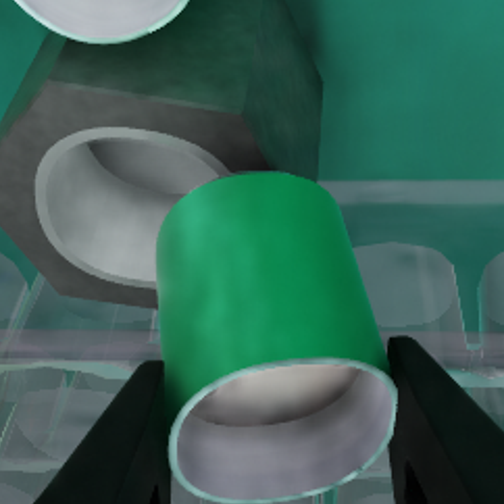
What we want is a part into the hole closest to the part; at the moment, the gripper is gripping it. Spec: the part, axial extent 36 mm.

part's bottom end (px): (246, 229)
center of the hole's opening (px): (140, 215)
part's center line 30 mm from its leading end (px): (278, 398)
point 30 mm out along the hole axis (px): (92, 380)
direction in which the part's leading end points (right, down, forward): [-0.17, -0.61, 0.77]
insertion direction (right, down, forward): [0.07, -0.63, 0.77]
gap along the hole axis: 2.9 mm
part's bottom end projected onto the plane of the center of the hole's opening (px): (248, 215)
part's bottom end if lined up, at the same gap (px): (136, 228)
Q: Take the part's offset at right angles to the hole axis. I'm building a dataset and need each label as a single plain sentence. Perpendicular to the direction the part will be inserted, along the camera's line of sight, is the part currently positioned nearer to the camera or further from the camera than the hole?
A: It is positioned nearer to the camera.
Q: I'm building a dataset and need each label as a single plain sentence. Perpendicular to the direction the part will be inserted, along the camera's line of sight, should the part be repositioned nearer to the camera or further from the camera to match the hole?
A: It should be repositioned further from the camera.
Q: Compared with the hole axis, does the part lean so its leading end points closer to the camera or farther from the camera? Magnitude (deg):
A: farther, 4°
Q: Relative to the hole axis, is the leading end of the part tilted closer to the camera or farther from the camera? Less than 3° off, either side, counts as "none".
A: farther
